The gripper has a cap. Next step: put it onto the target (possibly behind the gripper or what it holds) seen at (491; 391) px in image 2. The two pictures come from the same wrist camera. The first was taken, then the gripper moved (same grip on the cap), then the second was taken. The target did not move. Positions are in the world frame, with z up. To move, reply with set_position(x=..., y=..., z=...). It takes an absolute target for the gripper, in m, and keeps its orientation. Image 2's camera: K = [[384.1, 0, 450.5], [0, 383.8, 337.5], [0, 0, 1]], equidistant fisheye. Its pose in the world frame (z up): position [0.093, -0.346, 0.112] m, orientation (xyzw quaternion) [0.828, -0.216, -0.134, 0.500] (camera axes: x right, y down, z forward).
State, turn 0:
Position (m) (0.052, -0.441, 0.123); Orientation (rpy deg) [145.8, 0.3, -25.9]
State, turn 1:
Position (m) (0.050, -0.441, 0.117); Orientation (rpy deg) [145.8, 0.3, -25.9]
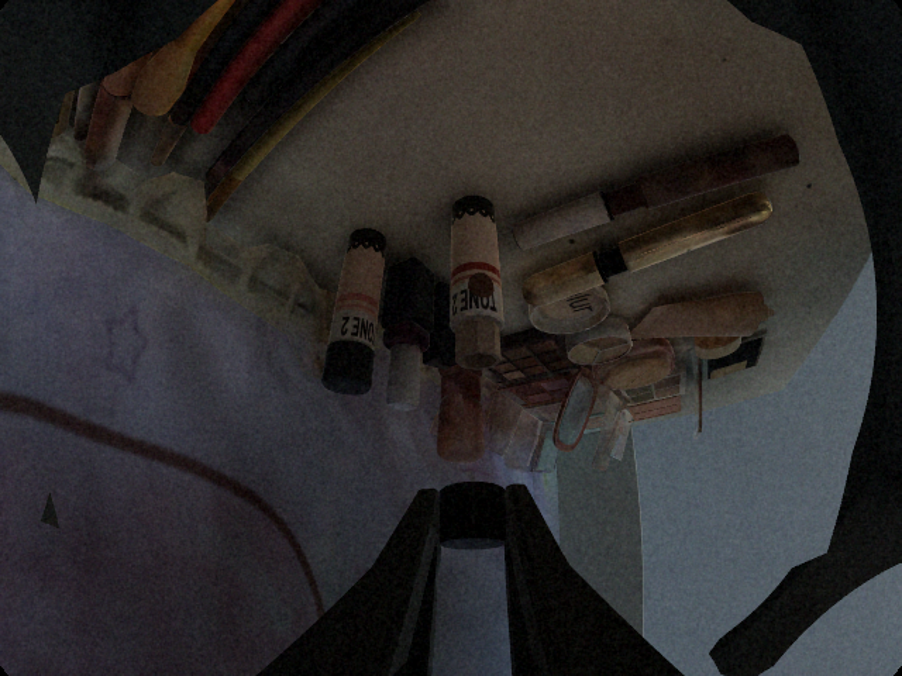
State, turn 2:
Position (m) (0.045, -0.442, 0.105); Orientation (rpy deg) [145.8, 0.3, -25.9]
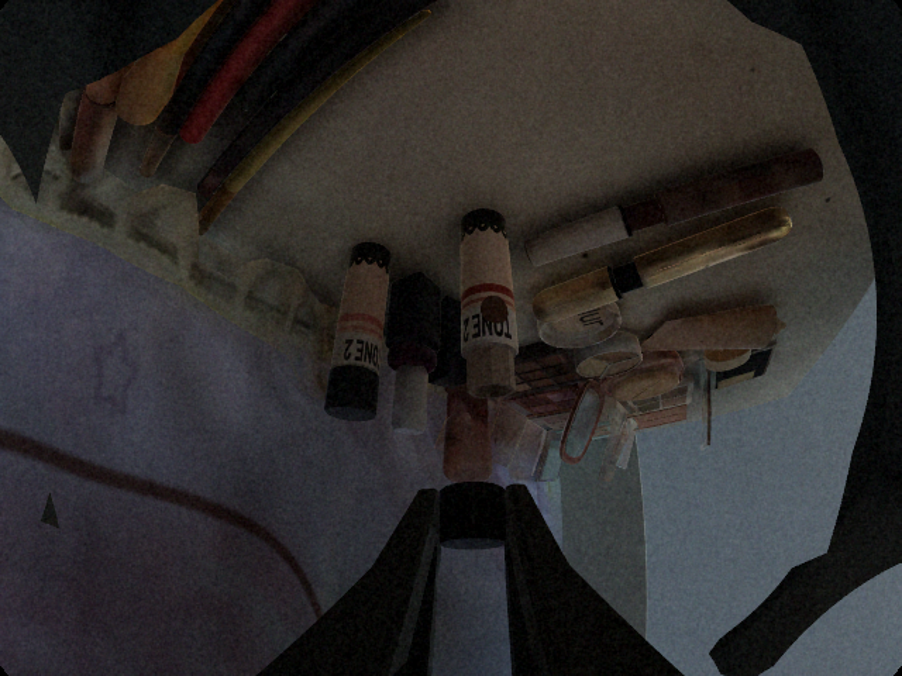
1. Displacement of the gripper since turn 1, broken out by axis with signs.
(-0.005, -0.001, -0.012)

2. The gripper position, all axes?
(0.045, -0.442, 0.105)
